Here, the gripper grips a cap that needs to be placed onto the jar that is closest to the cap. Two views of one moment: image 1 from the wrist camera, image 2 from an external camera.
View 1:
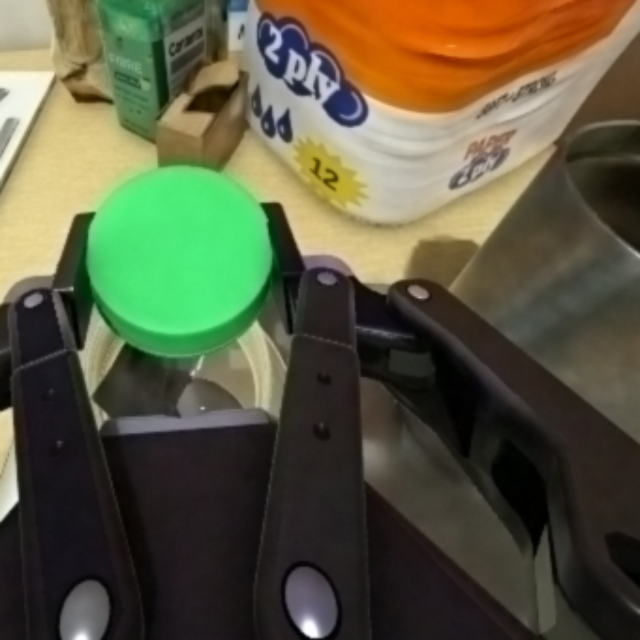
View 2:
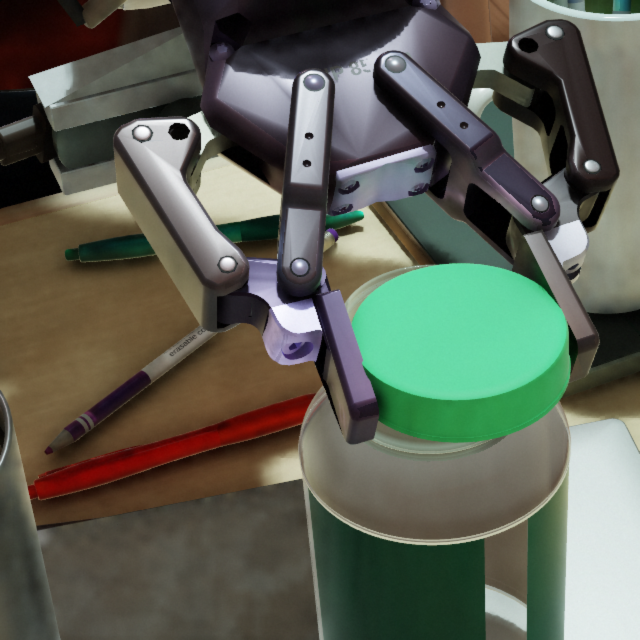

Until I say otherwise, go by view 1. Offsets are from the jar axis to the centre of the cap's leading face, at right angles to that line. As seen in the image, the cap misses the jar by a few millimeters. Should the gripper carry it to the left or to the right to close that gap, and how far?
To the left, 3.4 mm

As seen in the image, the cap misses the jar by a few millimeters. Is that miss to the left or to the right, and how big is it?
To the right, 3.4 mm

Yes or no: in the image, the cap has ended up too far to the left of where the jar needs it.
No

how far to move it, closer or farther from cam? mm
closer, 27.3 mm

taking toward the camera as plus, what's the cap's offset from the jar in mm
-27.3 mm
